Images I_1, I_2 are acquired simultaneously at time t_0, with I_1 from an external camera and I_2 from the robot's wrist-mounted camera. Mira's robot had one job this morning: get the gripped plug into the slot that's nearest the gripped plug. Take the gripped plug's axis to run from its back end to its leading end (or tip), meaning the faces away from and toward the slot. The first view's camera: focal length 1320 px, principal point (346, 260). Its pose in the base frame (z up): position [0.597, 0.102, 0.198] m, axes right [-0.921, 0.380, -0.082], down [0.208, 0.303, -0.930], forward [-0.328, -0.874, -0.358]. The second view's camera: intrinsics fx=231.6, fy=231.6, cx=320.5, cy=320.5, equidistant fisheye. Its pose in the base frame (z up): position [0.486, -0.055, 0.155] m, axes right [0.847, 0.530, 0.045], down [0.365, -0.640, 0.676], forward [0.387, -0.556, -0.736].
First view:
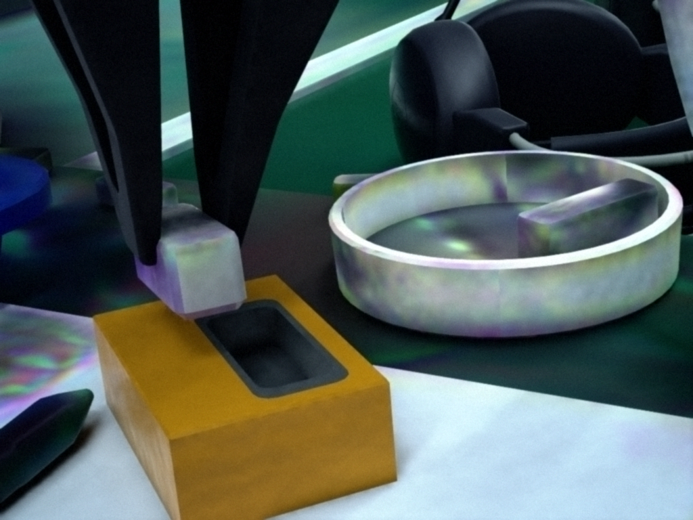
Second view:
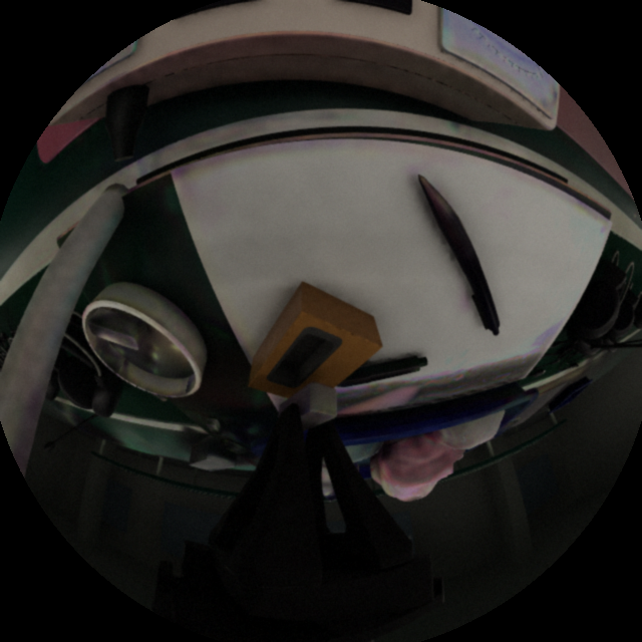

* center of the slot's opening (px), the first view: (266, 344)
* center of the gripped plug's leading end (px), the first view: (191, 295)
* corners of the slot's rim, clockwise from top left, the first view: (202, 320), (272, 304), (338, 371), (260, 391)
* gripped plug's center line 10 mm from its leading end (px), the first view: (184, 249)
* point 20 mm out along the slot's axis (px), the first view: (256, 253)
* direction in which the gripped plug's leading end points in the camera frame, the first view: [0.12, 0.96, 0.26]
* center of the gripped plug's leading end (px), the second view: (305, 395)
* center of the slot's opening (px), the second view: (300, 362)
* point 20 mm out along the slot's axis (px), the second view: (300, 399)
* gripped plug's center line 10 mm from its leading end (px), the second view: (304, 413)
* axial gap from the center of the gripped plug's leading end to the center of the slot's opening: 8.3 mm
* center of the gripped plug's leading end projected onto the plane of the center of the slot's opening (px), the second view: (305, 382)
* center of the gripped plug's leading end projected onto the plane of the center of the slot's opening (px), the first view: (196, 331)
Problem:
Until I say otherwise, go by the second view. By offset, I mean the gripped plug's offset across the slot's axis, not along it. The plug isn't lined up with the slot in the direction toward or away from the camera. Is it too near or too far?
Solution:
Too far
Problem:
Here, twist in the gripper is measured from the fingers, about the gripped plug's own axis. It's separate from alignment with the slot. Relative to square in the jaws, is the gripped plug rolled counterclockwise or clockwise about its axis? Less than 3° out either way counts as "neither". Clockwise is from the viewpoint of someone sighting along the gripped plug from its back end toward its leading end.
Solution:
neither
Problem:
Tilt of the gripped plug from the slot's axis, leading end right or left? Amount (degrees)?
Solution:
3° right
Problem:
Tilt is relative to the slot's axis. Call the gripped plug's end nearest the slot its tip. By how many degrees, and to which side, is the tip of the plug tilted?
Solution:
3° to the right
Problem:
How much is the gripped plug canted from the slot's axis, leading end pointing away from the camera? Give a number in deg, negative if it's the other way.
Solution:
-5
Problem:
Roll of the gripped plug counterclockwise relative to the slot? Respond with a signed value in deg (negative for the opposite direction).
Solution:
0
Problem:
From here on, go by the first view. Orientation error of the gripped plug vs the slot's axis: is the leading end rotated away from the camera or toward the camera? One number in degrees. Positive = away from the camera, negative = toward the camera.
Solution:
-6
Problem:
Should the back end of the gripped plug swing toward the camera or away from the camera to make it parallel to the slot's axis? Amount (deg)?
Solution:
6° toward
